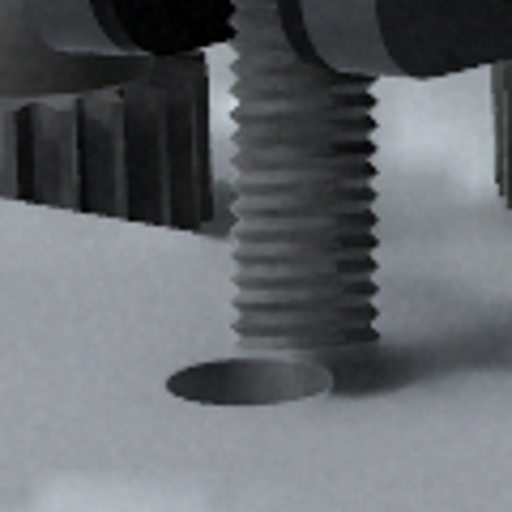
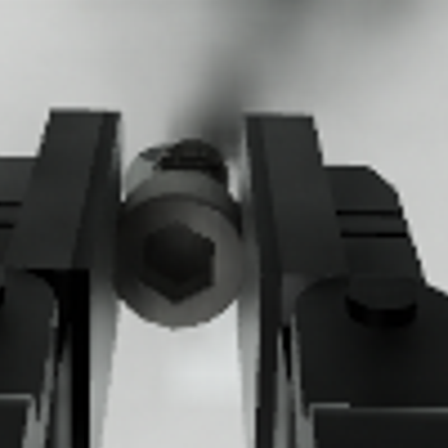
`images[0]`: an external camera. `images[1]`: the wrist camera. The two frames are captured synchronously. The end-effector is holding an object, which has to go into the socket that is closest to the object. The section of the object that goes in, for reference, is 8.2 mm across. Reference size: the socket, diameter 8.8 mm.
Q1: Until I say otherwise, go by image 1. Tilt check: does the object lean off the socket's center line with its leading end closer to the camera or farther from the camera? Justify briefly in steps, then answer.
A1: If it were straight, the object would be seen about 73° from end-on
It's seen about 86° from end-on
Its rear end leans 86 - 73 = 13° farther from the camera, so its leading end points closer to the camera
Answer: closer
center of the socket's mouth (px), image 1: (249, 380)
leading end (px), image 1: (305, 344)
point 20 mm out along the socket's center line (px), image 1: (237, 28)
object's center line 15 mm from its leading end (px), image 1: (303, 71)
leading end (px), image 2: (191, 175)
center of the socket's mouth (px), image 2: (166, 183)
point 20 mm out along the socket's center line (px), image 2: (176, 279)
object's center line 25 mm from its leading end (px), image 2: (178, 250)
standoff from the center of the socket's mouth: 1.9 mm
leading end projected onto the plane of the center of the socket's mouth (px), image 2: (189, 167)
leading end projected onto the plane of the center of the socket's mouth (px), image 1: (306, 378)
